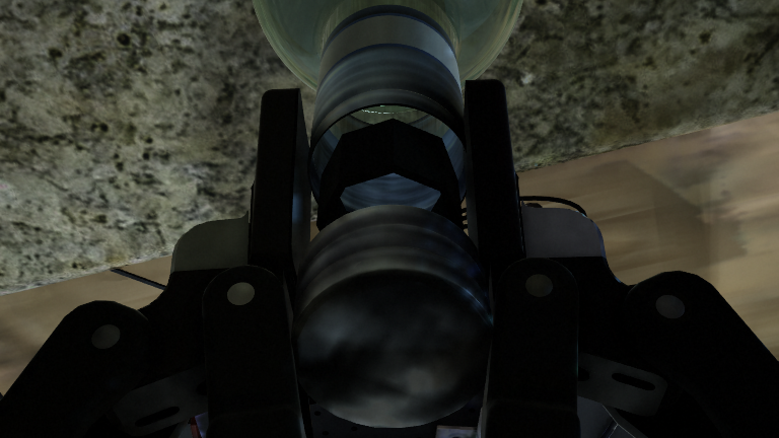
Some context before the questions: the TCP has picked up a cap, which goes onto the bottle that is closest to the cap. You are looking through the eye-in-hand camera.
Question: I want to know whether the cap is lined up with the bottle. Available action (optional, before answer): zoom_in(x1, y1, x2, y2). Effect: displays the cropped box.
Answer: zoom_in(220, 100, 550, 430)
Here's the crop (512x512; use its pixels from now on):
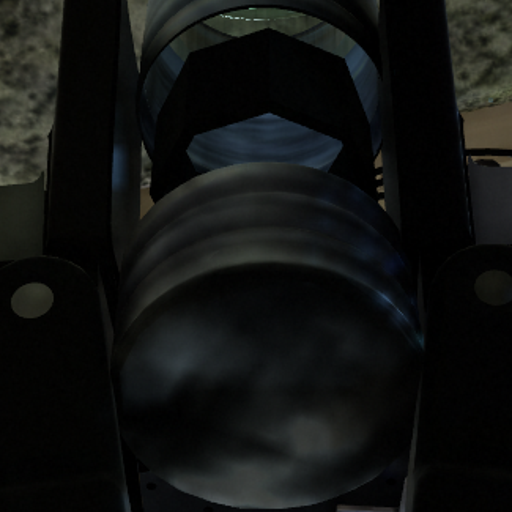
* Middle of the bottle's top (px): [263, 197]
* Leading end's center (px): [265, 279]
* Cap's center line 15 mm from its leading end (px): [268, 377]
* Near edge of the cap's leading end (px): [264, 156]
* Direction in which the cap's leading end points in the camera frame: [-0.02, -0.55, 0.83]
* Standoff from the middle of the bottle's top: 10 mm
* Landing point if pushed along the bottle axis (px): [264, 220]
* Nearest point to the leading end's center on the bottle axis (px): [264, 255]
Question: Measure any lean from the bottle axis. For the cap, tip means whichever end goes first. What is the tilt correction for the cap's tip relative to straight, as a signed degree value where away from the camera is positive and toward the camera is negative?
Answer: -2°
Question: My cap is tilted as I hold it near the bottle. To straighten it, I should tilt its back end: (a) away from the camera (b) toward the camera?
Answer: a
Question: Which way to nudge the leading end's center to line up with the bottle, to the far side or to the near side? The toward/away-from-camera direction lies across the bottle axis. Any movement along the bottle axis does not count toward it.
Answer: Near side
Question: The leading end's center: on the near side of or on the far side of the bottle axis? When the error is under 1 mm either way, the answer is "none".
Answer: Far side
